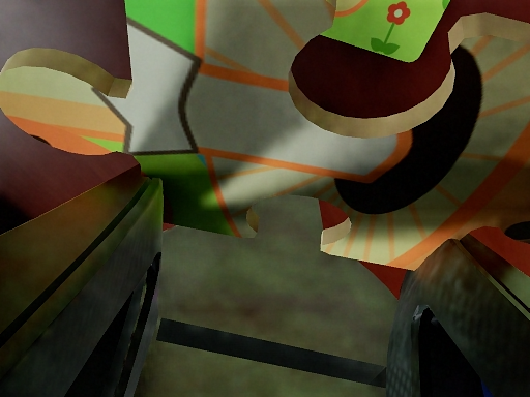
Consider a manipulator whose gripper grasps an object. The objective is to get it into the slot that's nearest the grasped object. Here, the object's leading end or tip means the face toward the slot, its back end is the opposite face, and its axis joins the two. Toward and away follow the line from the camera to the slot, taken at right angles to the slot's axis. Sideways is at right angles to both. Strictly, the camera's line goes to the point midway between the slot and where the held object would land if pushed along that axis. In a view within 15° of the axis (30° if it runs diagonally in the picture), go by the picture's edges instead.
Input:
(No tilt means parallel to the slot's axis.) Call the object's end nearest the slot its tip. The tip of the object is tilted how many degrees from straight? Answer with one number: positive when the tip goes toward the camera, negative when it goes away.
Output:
-19°

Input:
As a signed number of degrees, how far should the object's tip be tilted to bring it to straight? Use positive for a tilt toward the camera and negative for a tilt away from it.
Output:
+19°

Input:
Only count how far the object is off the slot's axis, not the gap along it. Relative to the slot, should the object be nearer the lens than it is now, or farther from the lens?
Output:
Nearer

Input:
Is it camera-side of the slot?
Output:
No.

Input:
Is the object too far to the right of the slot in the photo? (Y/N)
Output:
N
